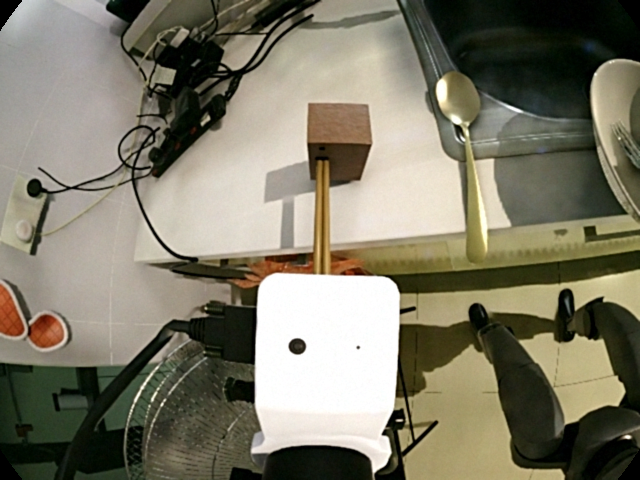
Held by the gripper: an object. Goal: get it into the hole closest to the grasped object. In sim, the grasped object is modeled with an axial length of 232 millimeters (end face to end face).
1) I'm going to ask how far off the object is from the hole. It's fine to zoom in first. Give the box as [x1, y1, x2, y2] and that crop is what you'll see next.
[270, 120, 370, 220]
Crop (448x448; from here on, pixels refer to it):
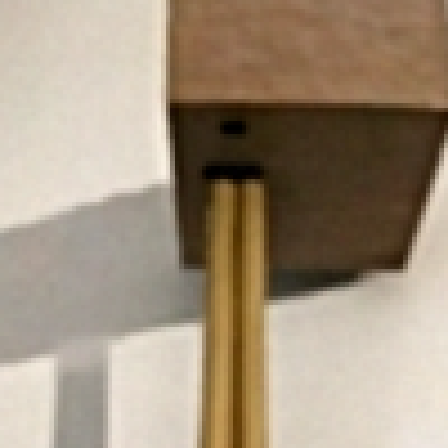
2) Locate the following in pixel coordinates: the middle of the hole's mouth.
(232, 172)
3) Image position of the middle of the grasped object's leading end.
(236, 185)
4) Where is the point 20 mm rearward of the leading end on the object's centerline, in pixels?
(235, 278)
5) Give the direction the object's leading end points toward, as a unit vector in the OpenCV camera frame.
[0.01, -0.98, 0.19]
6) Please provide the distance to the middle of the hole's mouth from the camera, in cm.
23.3 cm
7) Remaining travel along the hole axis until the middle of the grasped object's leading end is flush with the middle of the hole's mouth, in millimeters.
2.5 mm
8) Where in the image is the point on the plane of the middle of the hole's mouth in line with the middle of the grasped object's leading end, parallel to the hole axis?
(236, 174)
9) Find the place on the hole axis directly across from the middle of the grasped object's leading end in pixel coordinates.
(232, 183)
